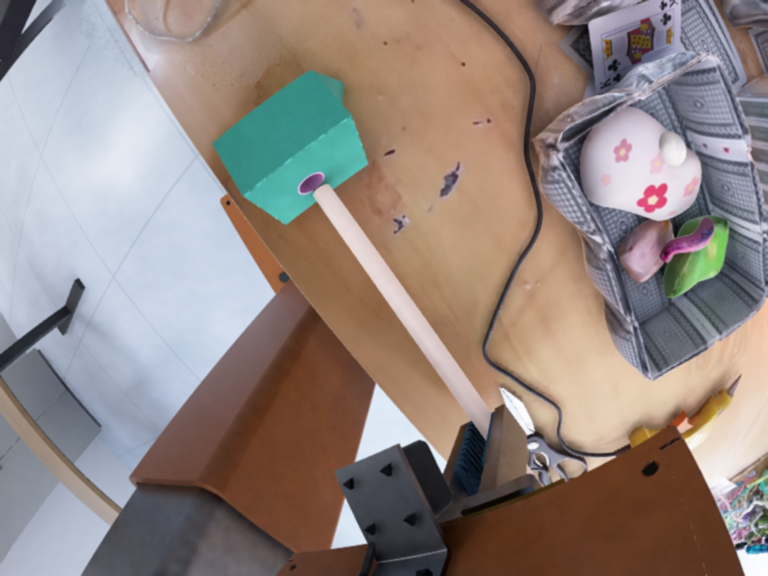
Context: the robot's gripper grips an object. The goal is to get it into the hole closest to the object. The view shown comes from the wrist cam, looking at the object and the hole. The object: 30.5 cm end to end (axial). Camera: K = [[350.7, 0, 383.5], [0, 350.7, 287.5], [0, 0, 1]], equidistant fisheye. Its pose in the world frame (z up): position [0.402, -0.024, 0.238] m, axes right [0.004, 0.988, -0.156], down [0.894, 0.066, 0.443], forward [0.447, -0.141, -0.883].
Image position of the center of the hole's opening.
(311, 183)
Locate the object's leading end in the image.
(321, 190)
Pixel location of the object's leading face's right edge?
(329, 184)
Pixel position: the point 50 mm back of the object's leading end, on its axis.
(373, 262)
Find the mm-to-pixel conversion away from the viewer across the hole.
0.9
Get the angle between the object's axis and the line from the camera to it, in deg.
63.3 deg
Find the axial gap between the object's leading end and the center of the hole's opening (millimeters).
2.7 mm
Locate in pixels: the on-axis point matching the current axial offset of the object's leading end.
(313, 187)
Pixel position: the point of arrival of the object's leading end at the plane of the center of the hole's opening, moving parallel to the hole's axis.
(318, 186)
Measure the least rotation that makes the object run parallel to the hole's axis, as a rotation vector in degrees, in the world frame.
[-1, 1, 0]
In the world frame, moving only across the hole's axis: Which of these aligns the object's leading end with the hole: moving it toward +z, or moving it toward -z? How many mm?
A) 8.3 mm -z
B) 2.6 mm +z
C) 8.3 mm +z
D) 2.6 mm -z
C
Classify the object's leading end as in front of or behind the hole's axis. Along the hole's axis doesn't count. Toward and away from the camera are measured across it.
Behind
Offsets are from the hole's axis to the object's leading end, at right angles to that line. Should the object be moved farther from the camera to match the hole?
No
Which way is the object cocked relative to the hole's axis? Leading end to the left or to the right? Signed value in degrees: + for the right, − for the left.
0.4
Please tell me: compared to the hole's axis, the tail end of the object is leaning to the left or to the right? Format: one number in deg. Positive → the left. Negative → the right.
0.4
